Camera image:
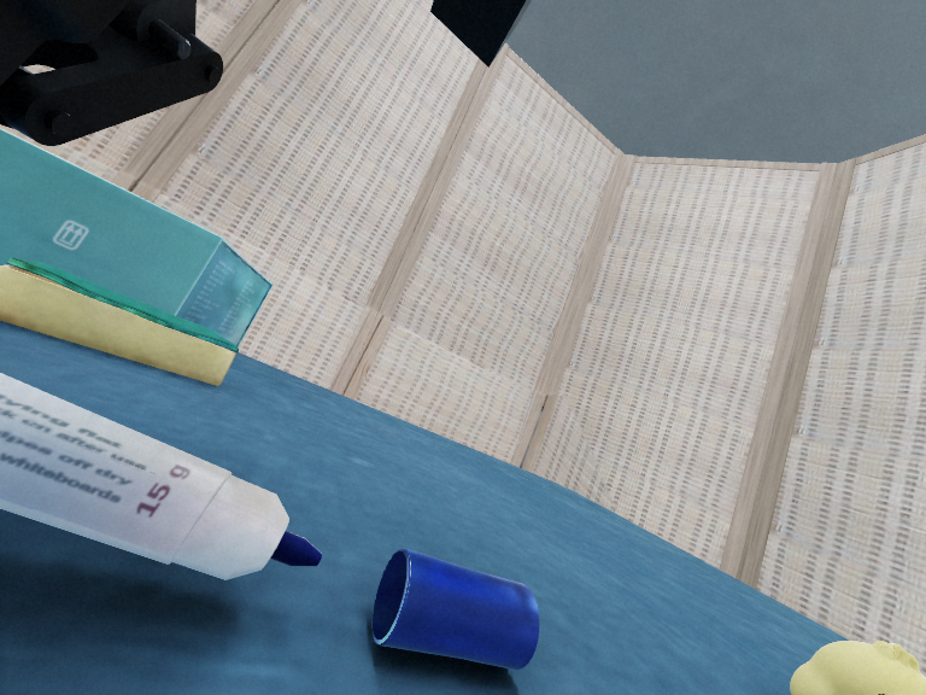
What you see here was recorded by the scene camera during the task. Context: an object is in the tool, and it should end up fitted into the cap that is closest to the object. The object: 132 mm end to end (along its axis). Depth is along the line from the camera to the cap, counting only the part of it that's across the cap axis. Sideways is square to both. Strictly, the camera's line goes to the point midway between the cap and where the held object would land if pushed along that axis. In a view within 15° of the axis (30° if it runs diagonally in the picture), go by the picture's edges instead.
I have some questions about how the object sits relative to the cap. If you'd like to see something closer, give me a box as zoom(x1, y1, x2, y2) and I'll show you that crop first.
zoom(60, 285, 470, 695)
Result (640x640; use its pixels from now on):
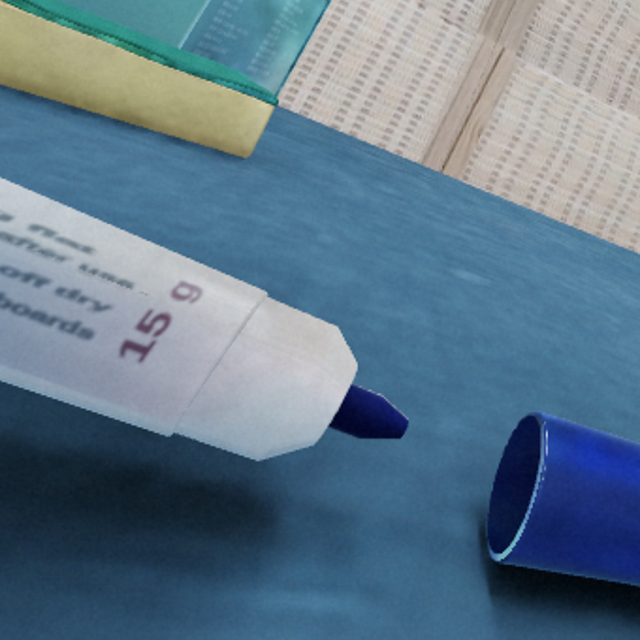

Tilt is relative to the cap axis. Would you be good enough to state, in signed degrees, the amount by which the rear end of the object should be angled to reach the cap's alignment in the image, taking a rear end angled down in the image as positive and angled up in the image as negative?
+5.2°

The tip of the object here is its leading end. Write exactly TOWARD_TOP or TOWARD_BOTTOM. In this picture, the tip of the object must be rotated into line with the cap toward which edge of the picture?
TOWARD_TOP

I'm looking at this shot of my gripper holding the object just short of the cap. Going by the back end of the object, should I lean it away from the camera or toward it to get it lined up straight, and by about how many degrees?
Away from the camera, 3.0°

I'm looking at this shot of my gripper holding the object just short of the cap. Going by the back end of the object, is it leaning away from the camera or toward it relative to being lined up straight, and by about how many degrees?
Toward the camera, 3.0°

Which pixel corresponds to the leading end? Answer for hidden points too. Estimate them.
(404, 429)

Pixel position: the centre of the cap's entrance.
(514, 480)

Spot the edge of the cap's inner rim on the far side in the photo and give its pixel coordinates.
(496, 474)

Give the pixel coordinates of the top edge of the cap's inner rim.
(531, 415)

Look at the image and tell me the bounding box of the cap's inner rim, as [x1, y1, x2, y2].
[487, 415, 541, 553]

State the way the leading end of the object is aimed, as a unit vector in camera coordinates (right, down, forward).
[0.80, 0.53, 0.29]

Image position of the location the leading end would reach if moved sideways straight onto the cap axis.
(394, 450)

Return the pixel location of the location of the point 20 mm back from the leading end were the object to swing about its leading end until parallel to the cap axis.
(212, 379)

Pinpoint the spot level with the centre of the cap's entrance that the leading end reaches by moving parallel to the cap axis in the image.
(522, 459)
